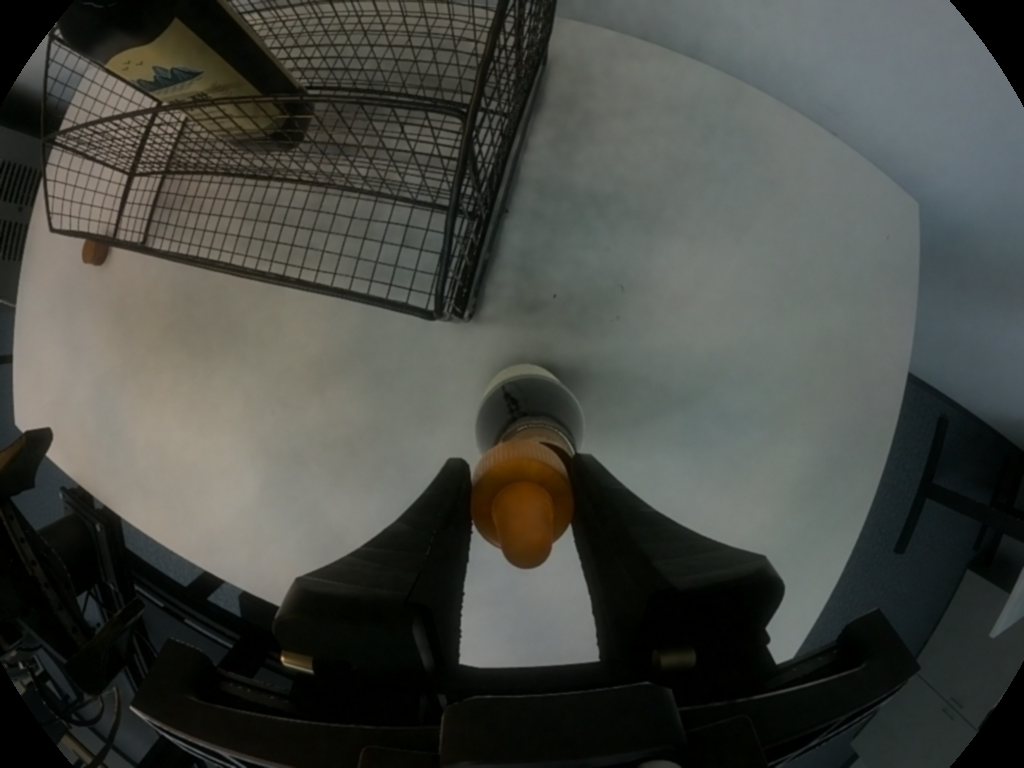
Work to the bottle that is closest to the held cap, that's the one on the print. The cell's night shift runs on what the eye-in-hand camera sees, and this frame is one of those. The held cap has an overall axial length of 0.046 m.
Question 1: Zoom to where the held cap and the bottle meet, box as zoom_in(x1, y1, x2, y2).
zoom_in(390, 370, 590, 570)
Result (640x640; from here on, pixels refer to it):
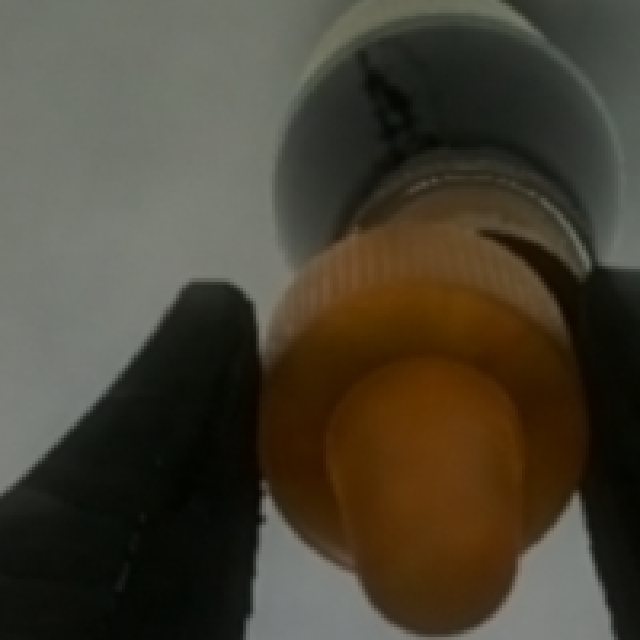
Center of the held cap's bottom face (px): (415, 369)
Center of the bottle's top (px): (479, 346)
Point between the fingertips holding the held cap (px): (419, 357)
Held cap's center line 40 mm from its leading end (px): (436, 554)
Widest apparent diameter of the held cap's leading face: 308 px
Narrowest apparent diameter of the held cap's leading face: 285 px
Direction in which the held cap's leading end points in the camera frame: [-0.02, -0.10, 1.00]
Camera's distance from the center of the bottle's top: 13.6 cm
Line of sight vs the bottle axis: 20.7°
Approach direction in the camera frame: [0.00, -0.12, 0.99]
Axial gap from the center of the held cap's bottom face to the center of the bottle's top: 4 mm
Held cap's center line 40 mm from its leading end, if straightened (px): (428, 565)
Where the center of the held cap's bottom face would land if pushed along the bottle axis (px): (414, 356)

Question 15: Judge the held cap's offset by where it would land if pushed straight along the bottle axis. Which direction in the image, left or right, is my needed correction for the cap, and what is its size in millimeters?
Right, 7 mm

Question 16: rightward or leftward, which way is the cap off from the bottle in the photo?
leftward

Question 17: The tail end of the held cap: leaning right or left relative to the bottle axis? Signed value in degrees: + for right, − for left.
1.0
